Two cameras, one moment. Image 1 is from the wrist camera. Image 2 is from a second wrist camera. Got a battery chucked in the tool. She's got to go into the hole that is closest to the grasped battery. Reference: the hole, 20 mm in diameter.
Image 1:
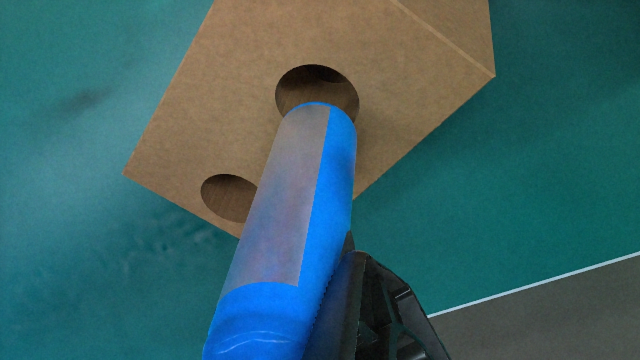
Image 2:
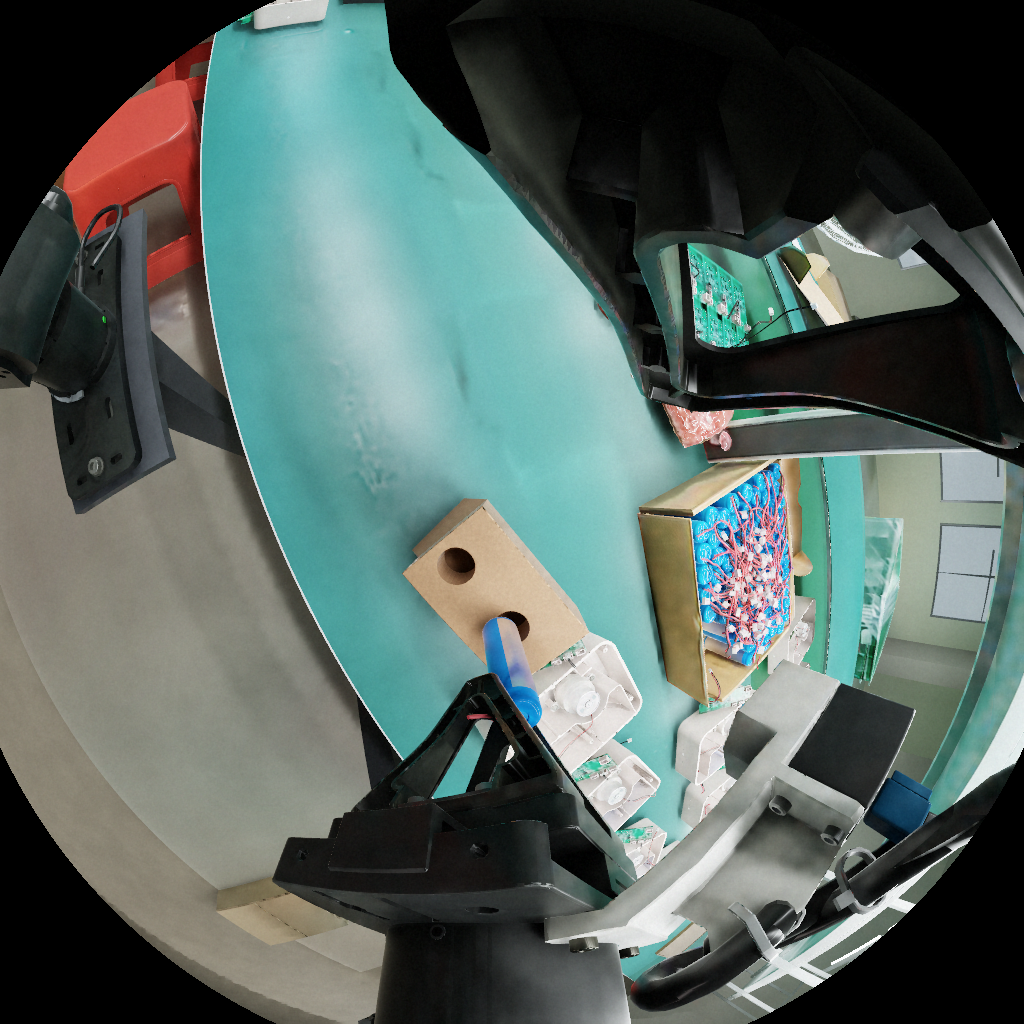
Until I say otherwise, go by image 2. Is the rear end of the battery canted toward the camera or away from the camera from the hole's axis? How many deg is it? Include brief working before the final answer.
Leading end at (499,631)
50 mm back along its center line: (513,692)
If it were straight, that would be at (496,680)
The difference has a component of 12.8 px away from the camera
At about 2.01 px/mm, that's 12.8 / 2.01 = 6.4 mm
Its rear end leans asin(6.4 / 50) = 7° that way, so its leading end points toward the camera
=> Away, 7°
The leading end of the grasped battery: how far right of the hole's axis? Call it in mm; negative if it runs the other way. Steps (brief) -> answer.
Leading end at (499,631), hole at (511,628)
Gap along the axis ≈ 4.9 mm
Pushed straight in, it lands at (499,627)
Its miss has a component of 11.3 px left
Scale that way ≈ 1.88 px/mm
Offset = 11.3 / 1.88 = 6.0 mm
=> -6.0
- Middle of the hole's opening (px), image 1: (316,102)
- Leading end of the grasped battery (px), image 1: (318,135)
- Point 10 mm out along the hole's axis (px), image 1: (308,128)
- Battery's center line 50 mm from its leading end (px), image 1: (285,293)
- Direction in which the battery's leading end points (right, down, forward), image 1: [0.10, -0.55, 0.83]
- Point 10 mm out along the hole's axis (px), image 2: (511,636)
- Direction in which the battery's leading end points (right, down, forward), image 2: [-0.14, -0.24, 0.96]
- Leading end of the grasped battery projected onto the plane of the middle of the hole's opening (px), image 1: (321,123)
